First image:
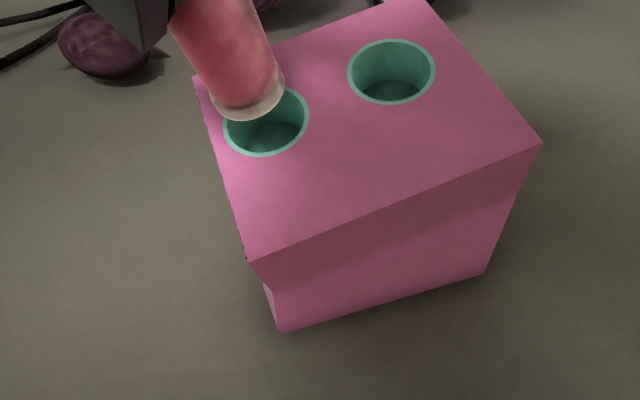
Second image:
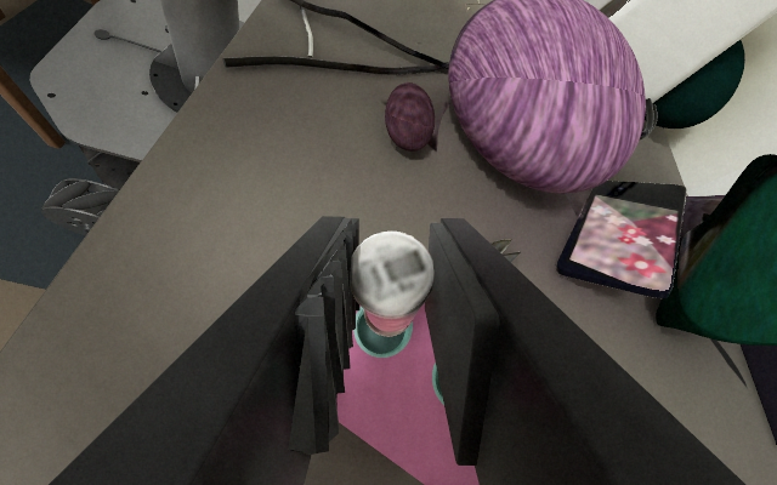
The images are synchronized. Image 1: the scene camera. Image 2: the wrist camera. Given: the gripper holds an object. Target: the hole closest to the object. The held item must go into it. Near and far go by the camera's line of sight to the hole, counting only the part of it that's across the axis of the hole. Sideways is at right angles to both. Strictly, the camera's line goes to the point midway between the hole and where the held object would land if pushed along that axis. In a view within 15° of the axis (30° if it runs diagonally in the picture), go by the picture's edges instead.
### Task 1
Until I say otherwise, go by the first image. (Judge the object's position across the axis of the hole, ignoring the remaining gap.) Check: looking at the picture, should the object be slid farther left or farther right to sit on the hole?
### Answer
Farther right
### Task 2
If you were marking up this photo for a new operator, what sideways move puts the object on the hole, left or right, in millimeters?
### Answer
Right, 1.2 mm
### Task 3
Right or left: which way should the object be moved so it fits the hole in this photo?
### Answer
right
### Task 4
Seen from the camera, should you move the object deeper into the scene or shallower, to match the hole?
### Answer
Shallower
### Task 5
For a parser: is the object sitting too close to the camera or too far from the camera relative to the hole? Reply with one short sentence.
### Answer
It is too far from the camera.
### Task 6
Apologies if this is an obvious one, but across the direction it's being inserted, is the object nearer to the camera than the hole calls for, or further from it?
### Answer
further
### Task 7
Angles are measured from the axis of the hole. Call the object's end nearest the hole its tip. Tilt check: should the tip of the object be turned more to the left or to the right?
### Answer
left
